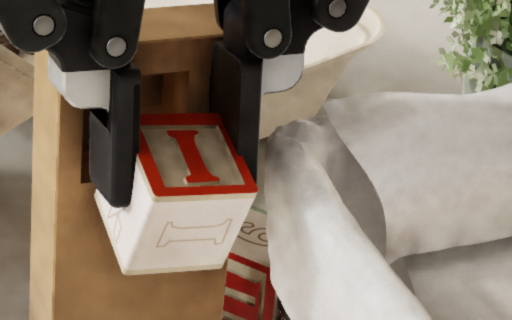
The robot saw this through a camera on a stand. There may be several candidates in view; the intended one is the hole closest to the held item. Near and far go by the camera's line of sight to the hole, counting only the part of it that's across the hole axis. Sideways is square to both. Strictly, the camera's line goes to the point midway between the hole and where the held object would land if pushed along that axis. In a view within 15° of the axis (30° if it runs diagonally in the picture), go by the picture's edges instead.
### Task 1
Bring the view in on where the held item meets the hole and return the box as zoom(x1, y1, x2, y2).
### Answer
zoom(0, 20, 290, 310)
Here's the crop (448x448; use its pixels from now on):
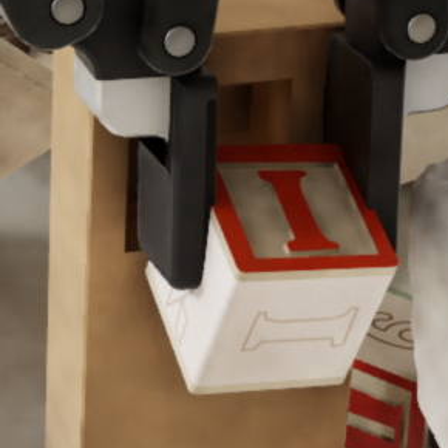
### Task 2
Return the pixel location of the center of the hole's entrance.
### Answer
[208, 165]
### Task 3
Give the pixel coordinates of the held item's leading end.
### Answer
[242, 206]
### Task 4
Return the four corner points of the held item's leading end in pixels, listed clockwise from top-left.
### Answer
[187, 145], [343, 143], [292, 262], [143, 268]
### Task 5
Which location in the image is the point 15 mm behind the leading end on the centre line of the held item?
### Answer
[268, 268]
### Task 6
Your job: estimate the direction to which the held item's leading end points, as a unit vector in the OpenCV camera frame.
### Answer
[-0.34, -0.71, 0.61]
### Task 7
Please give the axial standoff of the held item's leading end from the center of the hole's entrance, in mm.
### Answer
6.6
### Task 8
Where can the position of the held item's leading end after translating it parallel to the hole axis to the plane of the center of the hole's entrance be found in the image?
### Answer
[229, 189]
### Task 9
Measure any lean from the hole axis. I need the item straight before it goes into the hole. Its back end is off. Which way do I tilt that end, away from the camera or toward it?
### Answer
Toward the camera.
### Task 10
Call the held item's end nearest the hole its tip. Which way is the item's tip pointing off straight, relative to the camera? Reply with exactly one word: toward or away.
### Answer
toward
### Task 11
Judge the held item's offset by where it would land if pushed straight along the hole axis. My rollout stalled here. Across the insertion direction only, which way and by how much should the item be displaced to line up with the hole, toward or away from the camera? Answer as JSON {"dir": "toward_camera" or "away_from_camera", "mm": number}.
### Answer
{"dir": "toward_camera", "mm": 6.8}
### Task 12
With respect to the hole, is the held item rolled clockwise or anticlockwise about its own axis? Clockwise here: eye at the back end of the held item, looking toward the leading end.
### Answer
clockwise
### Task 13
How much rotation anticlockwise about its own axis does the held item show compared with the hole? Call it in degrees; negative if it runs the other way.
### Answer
-6.4
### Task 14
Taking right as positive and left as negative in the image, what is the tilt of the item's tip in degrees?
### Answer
12.2°
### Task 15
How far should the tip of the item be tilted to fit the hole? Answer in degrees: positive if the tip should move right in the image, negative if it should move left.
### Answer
-12.2°
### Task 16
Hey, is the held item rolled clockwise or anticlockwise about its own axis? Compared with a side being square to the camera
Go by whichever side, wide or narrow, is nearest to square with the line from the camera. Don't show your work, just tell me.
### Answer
clockwise
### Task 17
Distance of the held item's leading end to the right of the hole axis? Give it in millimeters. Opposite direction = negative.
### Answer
0.2
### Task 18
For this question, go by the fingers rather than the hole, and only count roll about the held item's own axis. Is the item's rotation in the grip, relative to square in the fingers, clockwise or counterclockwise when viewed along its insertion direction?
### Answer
Clockwise
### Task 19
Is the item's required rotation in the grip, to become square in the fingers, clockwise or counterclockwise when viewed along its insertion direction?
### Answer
Counterclockwise
